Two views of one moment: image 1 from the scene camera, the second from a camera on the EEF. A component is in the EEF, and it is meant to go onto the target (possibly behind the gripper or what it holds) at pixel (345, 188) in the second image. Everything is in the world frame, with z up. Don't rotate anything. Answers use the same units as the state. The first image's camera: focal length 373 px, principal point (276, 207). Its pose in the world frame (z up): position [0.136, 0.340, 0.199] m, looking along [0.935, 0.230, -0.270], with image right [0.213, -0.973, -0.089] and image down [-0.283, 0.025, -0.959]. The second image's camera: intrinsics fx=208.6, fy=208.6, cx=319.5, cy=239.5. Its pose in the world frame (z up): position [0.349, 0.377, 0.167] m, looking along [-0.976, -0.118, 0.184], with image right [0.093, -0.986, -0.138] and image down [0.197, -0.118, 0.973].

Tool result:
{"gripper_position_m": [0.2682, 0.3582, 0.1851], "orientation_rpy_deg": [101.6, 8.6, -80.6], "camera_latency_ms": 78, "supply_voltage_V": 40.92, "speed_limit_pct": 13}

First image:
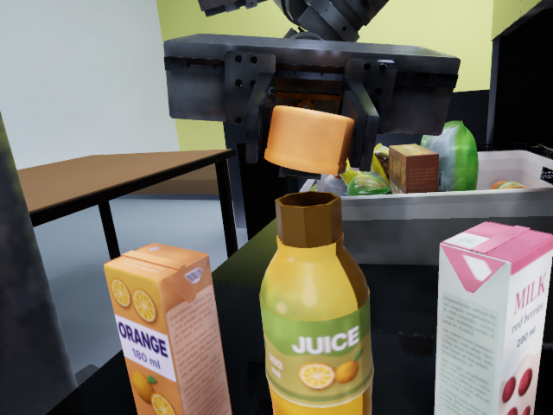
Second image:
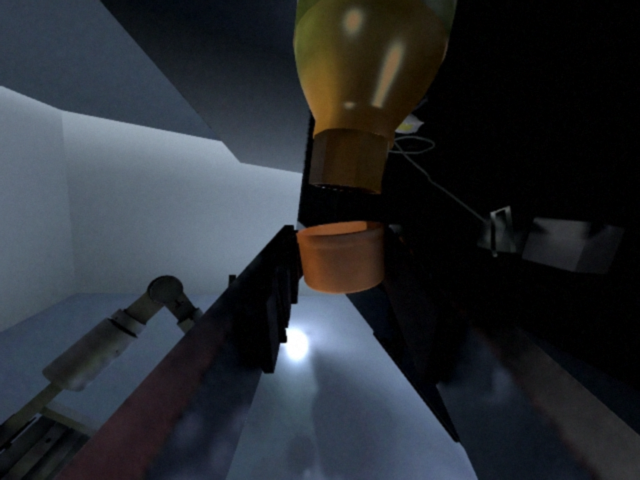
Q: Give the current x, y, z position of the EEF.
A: [0.2682, 0.3582, 0.1851]
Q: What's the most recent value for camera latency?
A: 78 ms
